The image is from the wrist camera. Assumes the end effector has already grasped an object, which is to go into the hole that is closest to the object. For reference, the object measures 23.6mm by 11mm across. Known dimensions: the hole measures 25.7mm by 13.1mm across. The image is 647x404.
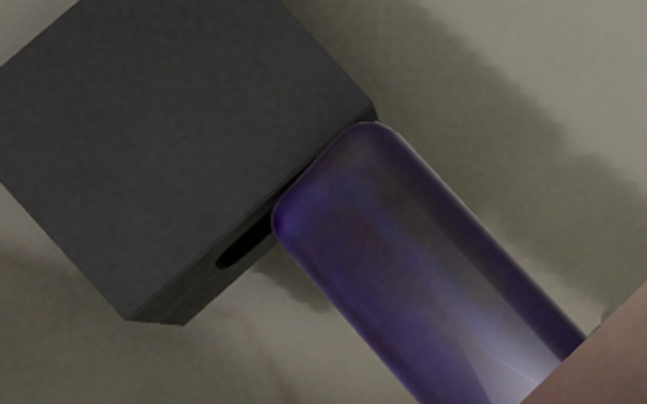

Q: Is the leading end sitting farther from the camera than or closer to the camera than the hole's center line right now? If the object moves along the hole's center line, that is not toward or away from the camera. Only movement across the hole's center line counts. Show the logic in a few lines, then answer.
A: Leading end at x=319, y=165, hole at x=280, y=213
Gap along the axis ≈ 0.8 mm
Pushed straight in, it lands at x=315, y=161
Its miss has a component of 15.3 px closer to the camera
Scale that way ≈ 1.45 px/mm
Offset = 15.3 / 1.45 = 10.6 mm
So: closer
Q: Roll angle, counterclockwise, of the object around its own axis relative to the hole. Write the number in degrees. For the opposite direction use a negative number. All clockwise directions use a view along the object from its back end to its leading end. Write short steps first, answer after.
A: Across its leading end, its midline runs from x=273, y=213 to x=365, y=116
Matched to the hole, that would run from x=267, y=210 to x=370, y=120
So it's rolled about 14° counterclockwise
So: 14
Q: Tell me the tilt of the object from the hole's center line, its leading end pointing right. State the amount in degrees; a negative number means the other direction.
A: 1
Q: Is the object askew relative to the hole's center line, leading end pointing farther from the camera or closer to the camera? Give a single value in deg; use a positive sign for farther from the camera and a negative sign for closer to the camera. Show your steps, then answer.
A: If it were straight, the object would be seen about 77° from end-on
It's seen about 67° from end-on
Its back end leans 77 - 67 = 10° closer to the camera, so its leading end points farther from the camera
So: 10
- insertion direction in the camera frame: [-0.68, -0.74, 0.03]
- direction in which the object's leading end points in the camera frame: [-0.66, -0.71, 0.22]
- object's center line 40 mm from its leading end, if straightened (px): x=502, y=365
